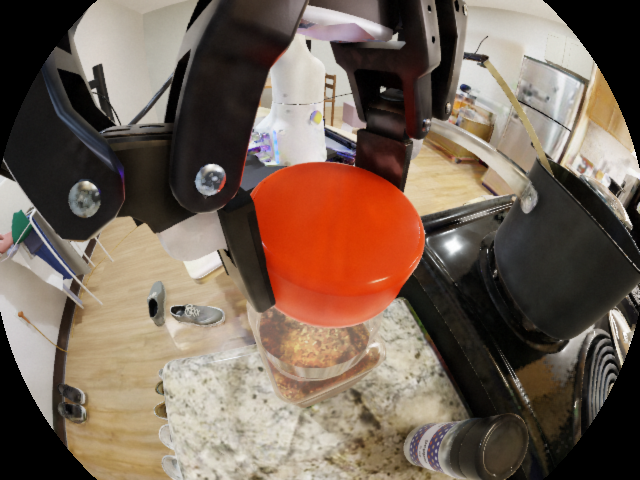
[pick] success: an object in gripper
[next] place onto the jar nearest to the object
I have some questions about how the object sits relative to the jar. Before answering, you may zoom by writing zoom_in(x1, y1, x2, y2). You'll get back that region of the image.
zoom_in(180, 160, 500, 480)
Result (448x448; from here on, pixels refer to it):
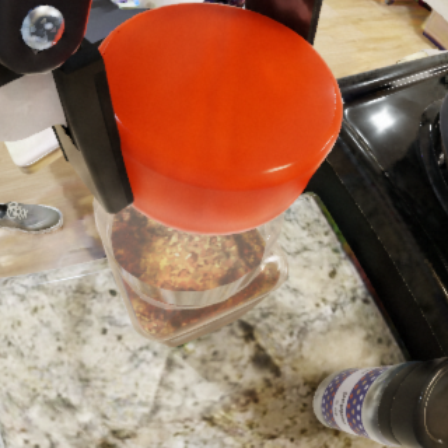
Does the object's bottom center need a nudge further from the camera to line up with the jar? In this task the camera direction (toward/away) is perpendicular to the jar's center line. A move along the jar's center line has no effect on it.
No
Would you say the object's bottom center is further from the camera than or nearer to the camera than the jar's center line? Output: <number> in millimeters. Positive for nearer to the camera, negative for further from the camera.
-13.5
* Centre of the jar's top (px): (189, 195)
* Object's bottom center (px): (208, 129)
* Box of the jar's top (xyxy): [92, 123, 283, 291]
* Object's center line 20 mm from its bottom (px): (222, 71)
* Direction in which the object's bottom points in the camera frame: [-0.12, 0.66, 0.75]
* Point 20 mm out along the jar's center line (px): (190, 149)
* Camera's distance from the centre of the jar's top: 8.3 cm
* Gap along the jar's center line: 11.3 mm
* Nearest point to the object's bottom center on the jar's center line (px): (189, 172)
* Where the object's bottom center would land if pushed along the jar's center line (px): (206, 155)
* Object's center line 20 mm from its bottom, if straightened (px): (214, 68)
